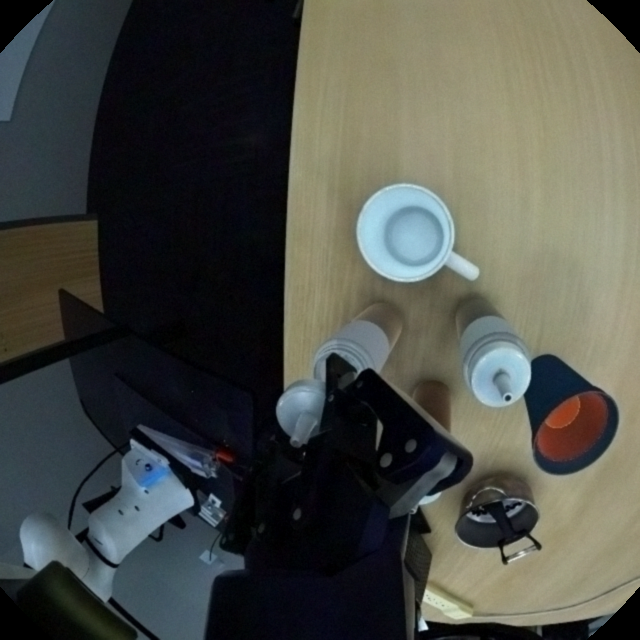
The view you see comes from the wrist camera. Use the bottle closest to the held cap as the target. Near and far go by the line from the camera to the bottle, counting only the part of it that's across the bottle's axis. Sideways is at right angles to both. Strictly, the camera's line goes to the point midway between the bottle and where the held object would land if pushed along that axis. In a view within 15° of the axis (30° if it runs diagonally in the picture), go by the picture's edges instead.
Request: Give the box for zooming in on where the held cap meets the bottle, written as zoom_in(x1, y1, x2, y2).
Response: zoom_in(270, 320, 410, 460)
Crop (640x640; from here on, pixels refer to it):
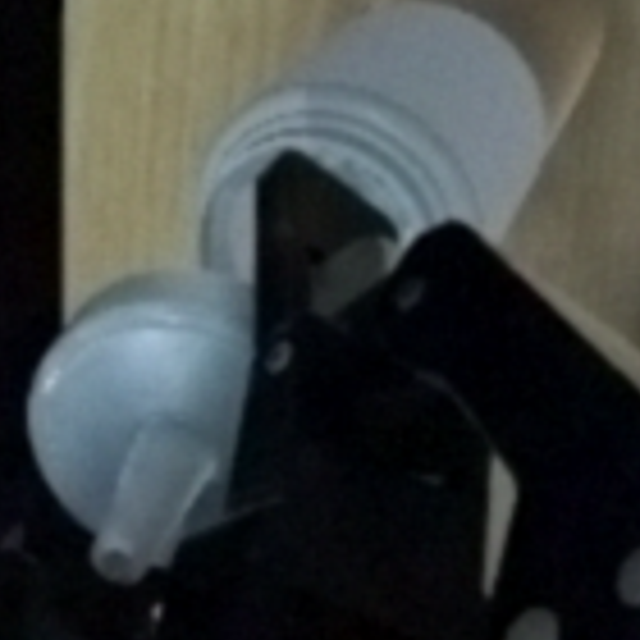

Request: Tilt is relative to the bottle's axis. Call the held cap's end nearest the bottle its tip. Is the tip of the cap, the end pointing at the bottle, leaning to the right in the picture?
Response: No

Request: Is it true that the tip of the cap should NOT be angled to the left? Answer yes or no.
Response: yes

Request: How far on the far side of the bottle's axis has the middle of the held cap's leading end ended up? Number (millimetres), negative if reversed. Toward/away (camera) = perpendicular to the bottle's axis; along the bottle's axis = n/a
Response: +3.5

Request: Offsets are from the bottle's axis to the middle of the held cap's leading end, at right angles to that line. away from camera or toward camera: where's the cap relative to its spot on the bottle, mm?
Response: away from camera, 3.5 mm

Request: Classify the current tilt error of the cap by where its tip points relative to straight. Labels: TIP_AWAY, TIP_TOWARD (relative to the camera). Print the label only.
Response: TIP_AWAY

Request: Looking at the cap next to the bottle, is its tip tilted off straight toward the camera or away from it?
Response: Its tip is tilted off away from the camera.
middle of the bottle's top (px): (301,267)
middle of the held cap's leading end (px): (199,406)
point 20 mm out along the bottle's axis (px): (248,328)
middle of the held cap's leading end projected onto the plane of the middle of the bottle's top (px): (298,290)
